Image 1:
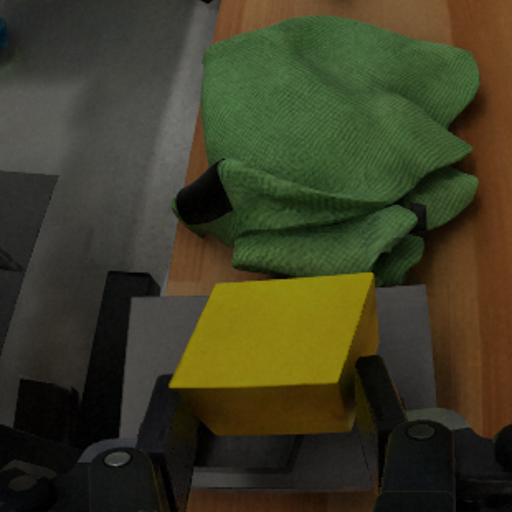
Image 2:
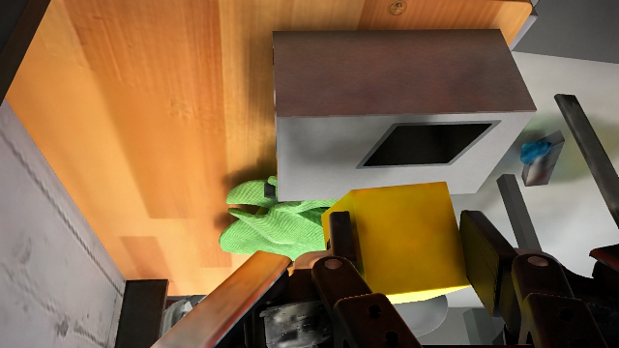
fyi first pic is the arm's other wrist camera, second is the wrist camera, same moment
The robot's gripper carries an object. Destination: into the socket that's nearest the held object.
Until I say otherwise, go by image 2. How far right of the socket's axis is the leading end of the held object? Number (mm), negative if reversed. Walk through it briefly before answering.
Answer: Leading end at [380, 198], socket at [424, 146]
Gap along the axis ≈ 21.4 mm
Pushed straight in, it lands at [372, 156]
Its miss has a component of 52.8 px left
Scale that way ≈ 2.33 px/mm
Offset = 52.8 / 2.33 = 22.7 mm
Final answer: -22.7
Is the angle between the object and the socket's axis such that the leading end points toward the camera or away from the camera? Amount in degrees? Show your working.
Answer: If it were straight, the object would be seen about 62° from end-on
It's seen about 71° from end-on
Its back end leans 71 - 62 = 9° away from the camera, so its leading end points toward the camera
Final answer: Toward, 9°
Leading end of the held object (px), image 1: [298, 389]
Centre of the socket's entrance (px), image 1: [237, 423]
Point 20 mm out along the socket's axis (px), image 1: [224, 414]
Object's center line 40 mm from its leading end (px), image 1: [271, 332]
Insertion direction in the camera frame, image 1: [0.11, 0.53, 0.84]
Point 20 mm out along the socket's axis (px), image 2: [434, 185]
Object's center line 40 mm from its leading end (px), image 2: [400, 296]
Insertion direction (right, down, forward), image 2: [-0.08, -0.84, 0.53]
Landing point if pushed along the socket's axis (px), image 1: [304, 402]
